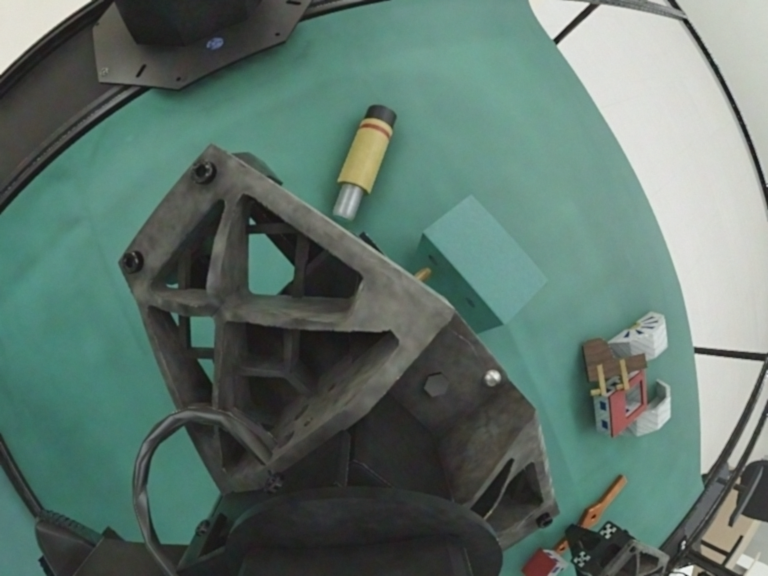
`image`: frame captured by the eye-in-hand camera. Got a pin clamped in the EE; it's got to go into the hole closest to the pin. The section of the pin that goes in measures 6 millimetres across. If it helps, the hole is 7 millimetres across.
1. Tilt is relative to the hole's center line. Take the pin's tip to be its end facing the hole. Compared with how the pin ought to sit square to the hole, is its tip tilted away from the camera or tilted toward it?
Toward it

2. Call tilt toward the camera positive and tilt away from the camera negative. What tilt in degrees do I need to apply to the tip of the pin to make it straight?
-14°

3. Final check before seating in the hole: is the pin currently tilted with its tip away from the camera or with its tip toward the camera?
It is tilted with its tip 14° toward the camera.

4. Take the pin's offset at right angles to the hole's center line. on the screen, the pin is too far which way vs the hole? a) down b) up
a

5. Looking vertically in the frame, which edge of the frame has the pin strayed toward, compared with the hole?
The bottom edge
